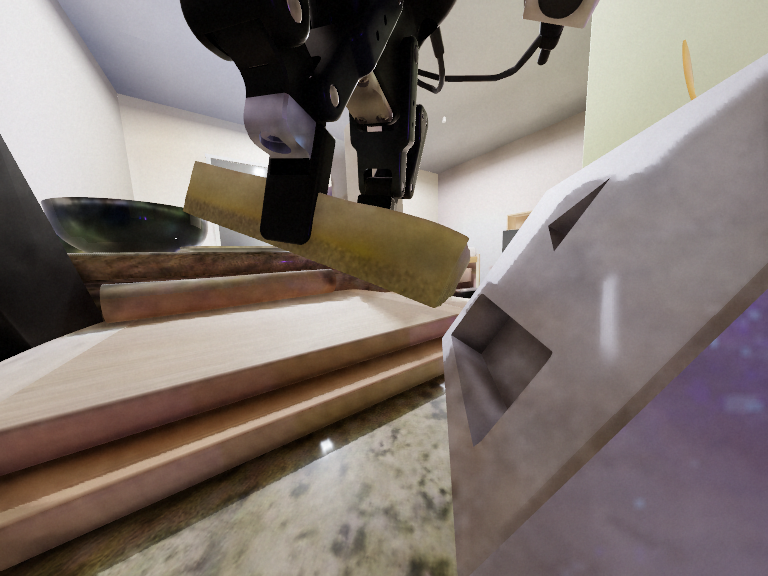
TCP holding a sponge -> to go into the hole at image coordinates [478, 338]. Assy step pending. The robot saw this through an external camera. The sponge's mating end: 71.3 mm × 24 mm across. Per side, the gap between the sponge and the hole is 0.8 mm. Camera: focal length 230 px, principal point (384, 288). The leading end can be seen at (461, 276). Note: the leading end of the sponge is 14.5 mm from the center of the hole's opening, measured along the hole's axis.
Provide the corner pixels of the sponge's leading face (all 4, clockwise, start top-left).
(472, 229), (471, 257), (456, 297), (440, 314)

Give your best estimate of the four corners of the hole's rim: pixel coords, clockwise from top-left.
(481, 292), (559, 350), (472, 450), (450, 334)

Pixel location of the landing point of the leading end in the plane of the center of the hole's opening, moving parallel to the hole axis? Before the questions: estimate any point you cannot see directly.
(493, 295)

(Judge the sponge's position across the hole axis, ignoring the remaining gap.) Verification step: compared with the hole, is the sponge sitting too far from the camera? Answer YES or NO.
YES

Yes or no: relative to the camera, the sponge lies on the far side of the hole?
Yes

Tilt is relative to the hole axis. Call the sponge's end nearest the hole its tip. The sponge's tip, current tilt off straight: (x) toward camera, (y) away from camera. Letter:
x

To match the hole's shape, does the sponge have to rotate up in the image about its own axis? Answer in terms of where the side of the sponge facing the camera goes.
No

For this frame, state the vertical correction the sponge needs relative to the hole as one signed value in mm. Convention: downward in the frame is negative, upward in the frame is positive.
-15.9 mm

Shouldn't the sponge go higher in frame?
No

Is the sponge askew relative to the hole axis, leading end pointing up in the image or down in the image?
Up

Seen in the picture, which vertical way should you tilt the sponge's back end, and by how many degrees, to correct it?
Up, 12°
